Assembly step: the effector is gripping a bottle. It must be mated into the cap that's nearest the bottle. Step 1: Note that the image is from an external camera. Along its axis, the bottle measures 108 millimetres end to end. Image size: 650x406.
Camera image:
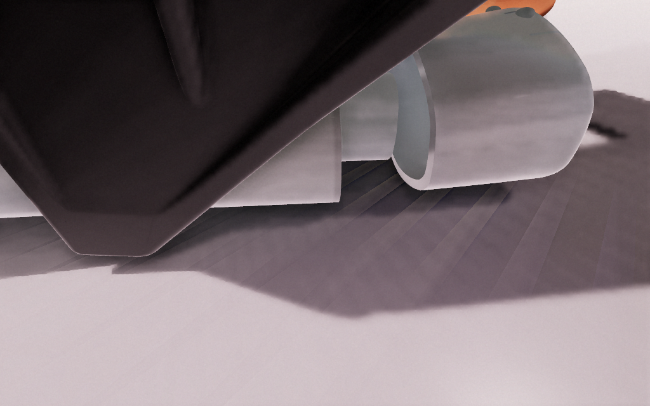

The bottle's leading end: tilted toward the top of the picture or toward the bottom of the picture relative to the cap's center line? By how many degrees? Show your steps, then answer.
Leading end at (387, 117)
10 mm back along its center line: (341, 119)
If it were straight, that would be at (341, 123)
The difference has a component of 4.0 px toward the top of the picture
At about 4.73 px/mm, that's 4.0 / 4.73 = 0.8 mm
Its tail end leans asin(0.8 / 10) = 5° that way, so its leading end points toward the bottom of the picture
Final answer: Down, 5 degrees

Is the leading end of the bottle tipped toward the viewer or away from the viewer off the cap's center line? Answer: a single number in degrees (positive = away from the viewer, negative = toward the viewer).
4

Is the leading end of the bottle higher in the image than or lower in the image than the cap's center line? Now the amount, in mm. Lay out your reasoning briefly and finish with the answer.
Leading end at (387, 117), cap at (398, 106)
Gap along the axis ≈ 2.2 mm
Pushed straight in, it lands at (397, 116)
Its miss has a component of 10.1 px toward the bottom of the picture
Scale that way ≈ 4.83 px/mm
Offset = 10.1 / 4.83 = 2.1 mm
Final answer: Lower, 2.1 mm

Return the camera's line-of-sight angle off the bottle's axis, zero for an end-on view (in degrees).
74 degrees

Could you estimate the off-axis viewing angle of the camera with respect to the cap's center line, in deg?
76 degrees

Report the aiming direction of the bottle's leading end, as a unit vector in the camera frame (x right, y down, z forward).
[1.00, -0.05, 0.05]
